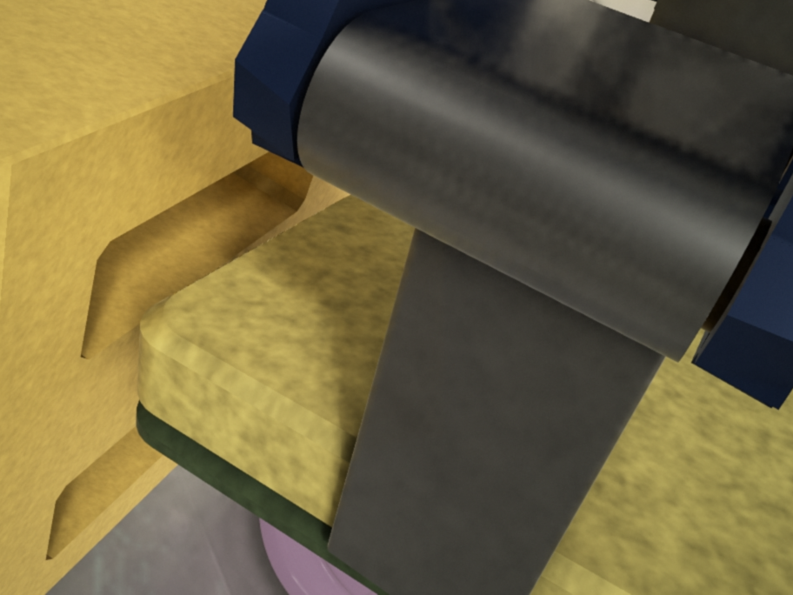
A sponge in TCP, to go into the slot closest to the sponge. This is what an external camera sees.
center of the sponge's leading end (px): (256, 287)
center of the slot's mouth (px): (224, 223)
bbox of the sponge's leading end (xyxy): [127, 184, 356, 421]
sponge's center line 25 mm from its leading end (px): (385, 354)
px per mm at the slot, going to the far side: 2.3
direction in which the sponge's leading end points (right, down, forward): [-0.84, -0.40, 0.37]
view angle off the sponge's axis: 62°
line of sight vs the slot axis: 68°
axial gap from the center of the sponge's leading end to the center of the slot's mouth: 10.0 mm
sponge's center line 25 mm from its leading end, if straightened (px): (384, 368)
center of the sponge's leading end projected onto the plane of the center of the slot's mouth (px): (208, 256)

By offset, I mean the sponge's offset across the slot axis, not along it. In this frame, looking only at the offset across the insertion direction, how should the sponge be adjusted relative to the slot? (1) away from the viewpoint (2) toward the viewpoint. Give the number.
2

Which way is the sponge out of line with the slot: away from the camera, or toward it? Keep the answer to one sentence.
It is out of line away from the camera.

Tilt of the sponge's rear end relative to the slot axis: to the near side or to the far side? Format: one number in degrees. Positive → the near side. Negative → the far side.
10

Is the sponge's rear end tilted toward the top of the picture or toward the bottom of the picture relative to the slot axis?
up

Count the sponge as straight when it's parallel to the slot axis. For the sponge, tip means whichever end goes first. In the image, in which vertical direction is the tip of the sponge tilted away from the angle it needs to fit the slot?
Down

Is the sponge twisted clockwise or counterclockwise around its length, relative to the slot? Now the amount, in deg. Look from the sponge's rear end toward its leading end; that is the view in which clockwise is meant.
1° clockwise
